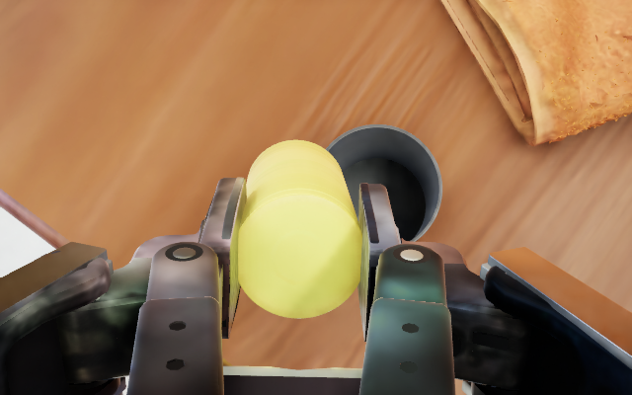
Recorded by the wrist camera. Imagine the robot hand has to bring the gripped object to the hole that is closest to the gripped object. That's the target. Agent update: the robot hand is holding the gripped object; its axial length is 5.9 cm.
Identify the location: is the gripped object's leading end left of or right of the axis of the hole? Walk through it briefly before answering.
Lower end at (295, 187), hole at (376, 188)
Gap along the axis ≈ 25.7 mm
Pushed straight in, it lands at (304, 197)
Its miss has a component of 72.0 px left
Scale that way ≈ 2.97 px/mm
Offset = 72.0 / 2.97 = 24.2 mm
So: left
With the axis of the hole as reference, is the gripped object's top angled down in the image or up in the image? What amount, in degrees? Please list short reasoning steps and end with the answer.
Lower end at (295, 187)
50 mm back along its center line: (298, 243)
If it were straight, that would be at (270, 161)
The difference has a component of 81.0 px down in the image
At about 4.28 px/mm, that's 81.0 / 4.28 = 18.9 mm
Its top leans asin(18.9 / 50) = 22° that way, so its lower end points up in the image
So: 22° down
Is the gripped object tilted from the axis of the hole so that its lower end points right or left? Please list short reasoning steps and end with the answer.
Lower end at (295, 187)
50 mm back along its center line: (298, 243)
If it were straight, that would be at (270, 161)
The difference has a component of 26.4 px right
At about 4.27 px/mm, that's 26.4 / 4.27 = 6.2 mm
Its top leans asin(6.2 / 50) = 7° that way, so its lower end points left
So: left
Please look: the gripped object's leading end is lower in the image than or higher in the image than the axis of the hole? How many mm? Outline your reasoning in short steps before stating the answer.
Lower end at (295, 187), hole at (376, 188)
Gap along the axis ≈ 25.7 mm
Pushed straight in, it lands at (304, 197)
Its miss has a component of 8.1 px down in the image
Scale that way ≈ 2.95 px/mm
Offset = 8.1 / 2.95 = 2.7 mm
So: 2.7 mm lower
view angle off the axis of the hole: 7°
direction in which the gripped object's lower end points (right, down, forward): [-0.04, -0.28, 0.96]
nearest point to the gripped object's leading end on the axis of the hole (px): (376, 177)
